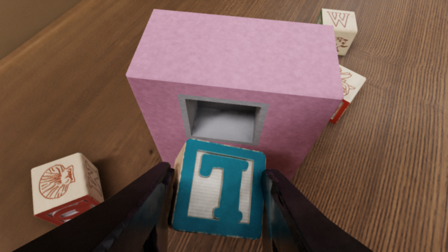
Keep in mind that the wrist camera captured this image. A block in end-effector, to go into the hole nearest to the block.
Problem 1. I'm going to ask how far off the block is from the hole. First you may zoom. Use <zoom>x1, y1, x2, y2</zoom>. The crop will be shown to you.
<zoom>120, 22, 350, 252</zoom>
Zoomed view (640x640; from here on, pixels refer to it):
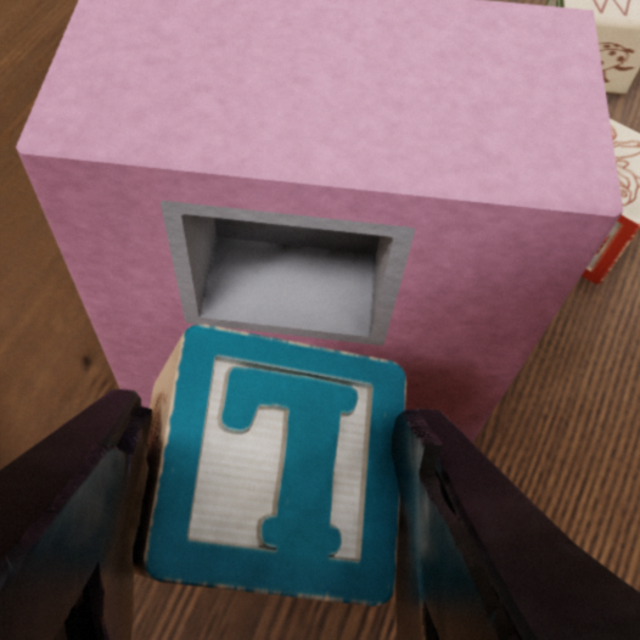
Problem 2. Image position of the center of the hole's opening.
x=285, y=281
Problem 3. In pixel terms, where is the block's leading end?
x=270, y=367
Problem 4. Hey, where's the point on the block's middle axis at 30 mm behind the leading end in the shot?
x=243, y=586
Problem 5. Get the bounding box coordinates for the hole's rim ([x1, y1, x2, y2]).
[180, 213, 393, 337]
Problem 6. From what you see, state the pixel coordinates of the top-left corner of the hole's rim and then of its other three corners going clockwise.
x=180, y=213, x=393, y=237, x=370, y=337, x=199, y=317
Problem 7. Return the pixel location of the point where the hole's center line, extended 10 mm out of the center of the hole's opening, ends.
x=277, y=335
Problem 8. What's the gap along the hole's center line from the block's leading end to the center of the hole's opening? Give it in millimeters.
17.5 mm
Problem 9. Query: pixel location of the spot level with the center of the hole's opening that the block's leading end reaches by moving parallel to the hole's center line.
x=285, y=268
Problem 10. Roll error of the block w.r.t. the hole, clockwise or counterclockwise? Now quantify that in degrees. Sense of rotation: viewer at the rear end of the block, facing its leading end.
Clockwise, 17 degrees
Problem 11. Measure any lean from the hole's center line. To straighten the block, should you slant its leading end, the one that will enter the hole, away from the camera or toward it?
away
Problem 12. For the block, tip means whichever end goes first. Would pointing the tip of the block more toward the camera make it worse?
Yes
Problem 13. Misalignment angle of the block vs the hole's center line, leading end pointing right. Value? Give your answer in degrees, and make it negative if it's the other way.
-1
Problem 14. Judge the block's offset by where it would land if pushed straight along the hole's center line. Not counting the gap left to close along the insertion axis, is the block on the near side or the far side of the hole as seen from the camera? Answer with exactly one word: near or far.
near
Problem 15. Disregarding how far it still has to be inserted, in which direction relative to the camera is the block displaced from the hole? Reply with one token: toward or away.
toward
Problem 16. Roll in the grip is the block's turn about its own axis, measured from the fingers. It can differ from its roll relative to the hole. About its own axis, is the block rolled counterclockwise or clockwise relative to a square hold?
Clockwise
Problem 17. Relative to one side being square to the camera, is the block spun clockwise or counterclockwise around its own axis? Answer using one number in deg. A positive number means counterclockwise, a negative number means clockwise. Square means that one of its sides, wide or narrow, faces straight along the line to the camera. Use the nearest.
-13
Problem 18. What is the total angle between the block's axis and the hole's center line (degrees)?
11 degrees
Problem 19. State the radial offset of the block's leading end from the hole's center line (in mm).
3.9 mm
